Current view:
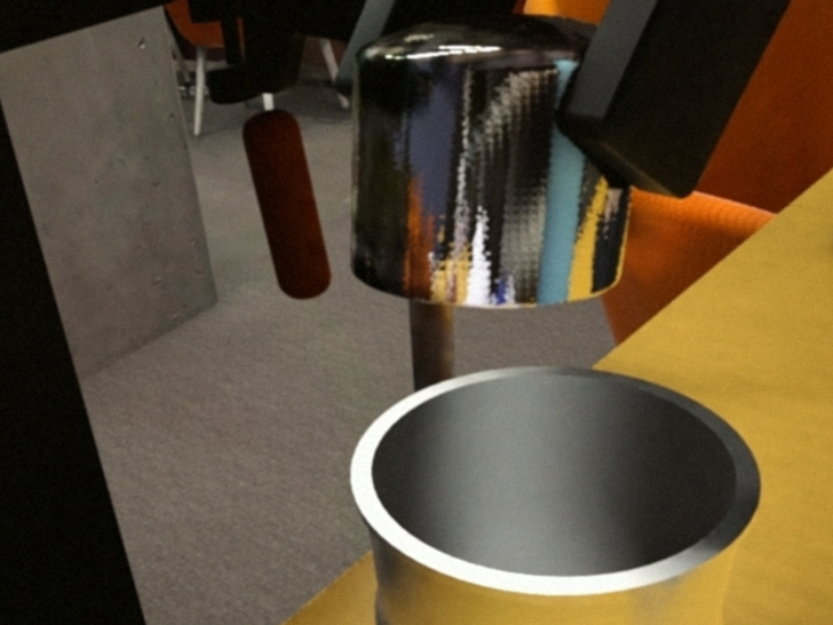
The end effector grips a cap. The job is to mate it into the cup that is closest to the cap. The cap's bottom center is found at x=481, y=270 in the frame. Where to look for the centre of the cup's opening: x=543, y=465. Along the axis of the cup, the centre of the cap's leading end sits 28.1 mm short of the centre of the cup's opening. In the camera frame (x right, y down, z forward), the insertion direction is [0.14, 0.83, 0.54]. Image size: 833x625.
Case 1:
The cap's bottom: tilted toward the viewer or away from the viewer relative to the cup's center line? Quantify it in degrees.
Toward, 8.9°
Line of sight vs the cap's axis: 75.4°
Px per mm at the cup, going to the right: 7.0
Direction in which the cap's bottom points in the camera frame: [0.02, 0.90, 0.43]
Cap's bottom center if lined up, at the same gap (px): x=548, y=293
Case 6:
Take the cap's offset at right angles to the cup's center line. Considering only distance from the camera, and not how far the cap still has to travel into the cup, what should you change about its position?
Move it closer to the camera
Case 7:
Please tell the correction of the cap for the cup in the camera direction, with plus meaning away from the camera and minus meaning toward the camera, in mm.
-8.4 mm
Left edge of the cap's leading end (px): x=351, y=265
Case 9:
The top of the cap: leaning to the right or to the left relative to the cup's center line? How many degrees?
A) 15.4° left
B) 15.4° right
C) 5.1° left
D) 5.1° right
D
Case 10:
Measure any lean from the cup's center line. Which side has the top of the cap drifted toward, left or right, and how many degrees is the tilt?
Right, 5.1°
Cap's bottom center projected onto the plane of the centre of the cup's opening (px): x=484, y=434
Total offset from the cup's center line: 12.3 mm
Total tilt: 10.2°
